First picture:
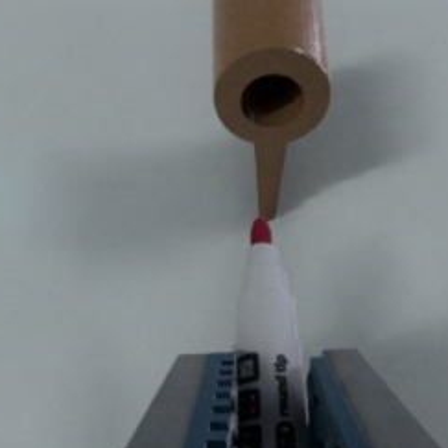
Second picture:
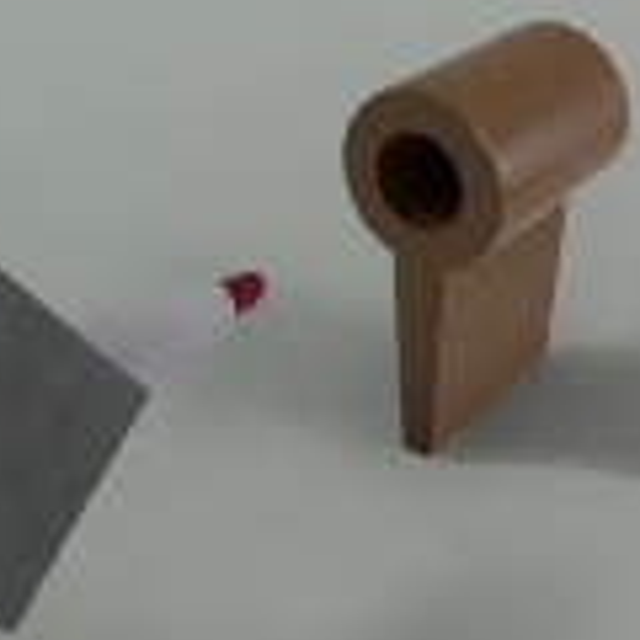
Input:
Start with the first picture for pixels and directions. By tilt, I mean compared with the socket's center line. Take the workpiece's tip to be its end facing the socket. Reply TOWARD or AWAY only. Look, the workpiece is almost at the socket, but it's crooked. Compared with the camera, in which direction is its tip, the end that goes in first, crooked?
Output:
AWAY
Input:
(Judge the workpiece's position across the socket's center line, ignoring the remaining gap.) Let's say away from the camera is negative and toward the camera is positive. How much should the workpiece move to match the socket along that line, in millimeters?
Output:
+2.9 mm
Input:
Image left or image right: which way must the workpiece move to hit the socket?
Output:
Image right
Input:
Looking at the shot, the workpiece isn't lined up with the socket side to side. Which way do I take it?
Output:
Right
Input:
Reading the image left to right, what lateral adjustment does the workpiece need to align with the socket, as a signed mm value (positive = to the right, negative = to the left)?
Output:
+3.6 mm
